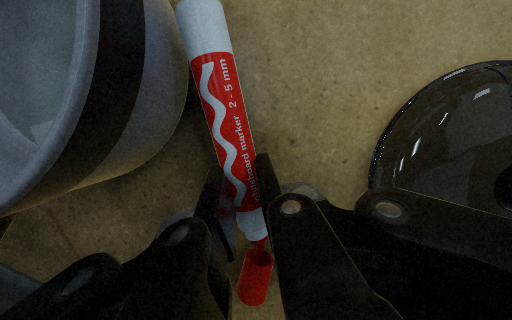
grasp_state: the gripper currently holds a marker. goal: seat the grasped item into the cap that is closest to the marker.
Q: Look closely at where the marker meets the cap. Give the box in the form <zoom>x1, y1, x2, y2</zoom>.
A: <zoom>210, 150, 360, 300</zoom>
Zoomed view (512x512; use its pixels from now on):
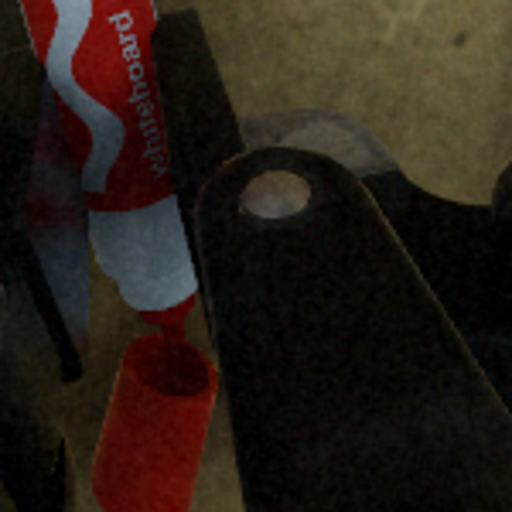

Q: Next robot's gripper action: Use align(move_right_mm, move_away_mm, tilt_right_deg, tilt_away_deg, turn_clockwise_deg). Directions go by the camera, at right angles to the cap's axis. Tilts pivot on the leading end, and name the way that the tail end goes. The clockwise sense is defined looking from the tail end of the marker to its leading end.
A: align(0.4, 7.1, 24, 11, 0)

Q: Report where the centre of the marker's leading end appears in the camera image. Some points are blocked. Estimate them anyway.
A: (175, 336)

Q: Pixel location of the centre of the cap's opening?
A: (170, 365)

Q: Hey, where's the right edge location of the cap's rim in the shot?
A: (209, 379)

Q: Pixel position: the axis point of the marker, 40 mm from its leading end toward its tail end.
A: (112, 94)

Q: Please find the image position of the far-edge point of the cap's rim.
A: (176, 341)

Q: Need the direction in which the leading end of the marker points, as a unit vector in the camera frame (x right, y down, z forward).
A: [0.22, 0.95, 0.23]

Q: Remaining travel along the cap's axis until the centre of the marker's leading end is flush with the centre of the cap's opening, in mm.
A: 10.2 mm

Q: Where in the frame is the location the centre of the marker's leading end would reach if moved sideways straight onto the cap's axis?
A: (184, 310)

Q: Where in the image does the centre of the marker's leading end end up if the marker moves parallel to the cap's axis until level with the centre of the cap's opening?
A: (160, 394)

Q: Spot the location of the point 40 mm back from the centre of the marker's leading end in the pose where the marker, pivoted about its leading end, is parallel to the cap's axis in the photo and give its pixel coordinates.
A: (237, 87)

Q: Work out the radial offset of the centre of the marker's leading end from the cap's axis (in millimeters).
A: 7.1 mm
